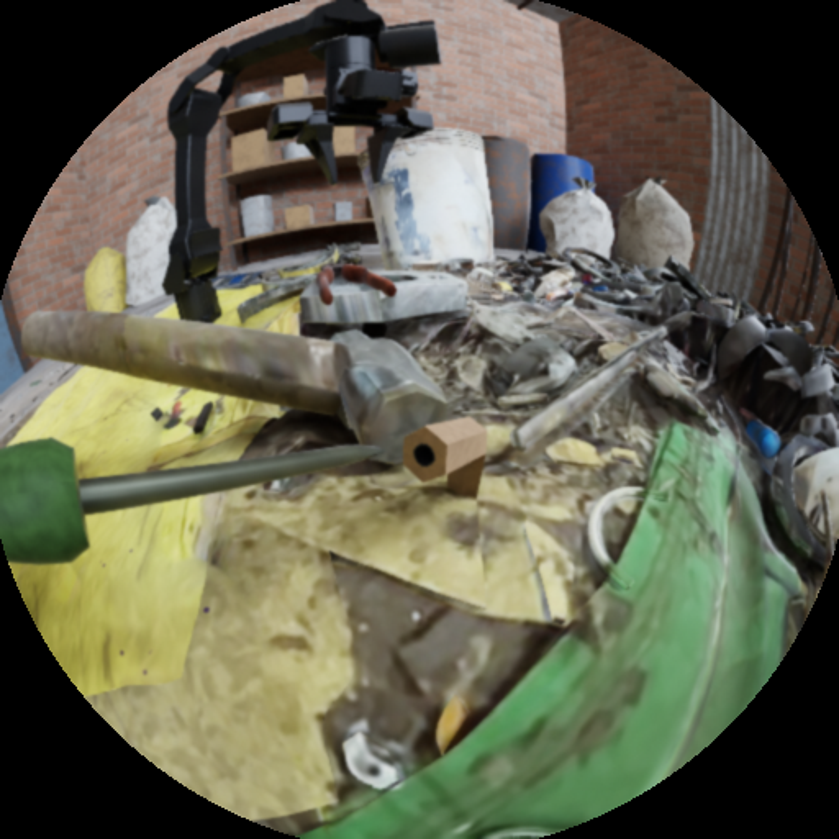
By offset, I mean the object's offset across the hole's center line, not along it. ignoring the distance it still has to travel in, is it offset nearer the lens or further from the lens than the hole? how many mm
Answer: further from the lens, 10.0 mm

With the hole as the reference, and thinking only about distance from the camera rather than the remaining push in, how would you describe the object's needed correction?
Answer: Closer to the camera

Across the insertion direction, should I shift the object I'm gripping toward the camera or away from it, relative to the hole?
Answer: I should shift it toward the camera.

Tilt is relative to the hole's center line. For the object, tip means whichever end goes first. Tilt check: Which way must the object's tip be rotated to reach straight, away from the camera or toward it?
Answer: The tip must be rotated 8° toward the camera.

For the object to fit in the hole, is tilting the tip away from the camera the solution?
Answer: No

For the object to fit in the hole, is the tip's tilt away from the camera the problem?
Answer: Yes

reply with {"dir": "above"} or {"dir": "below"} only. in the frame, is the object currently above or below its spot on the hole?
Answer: {"dir": "above"}

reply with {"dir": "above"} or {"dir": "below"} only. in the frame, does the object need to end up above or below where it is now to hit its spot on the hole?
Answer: {"dir": "below"}

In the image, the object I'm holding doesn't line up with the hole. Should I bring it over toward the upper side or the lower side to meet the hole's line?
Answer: lower

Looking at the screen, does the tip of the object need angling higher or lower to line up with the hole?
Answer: Higher

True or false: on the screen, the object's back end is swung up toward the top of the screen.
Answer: True
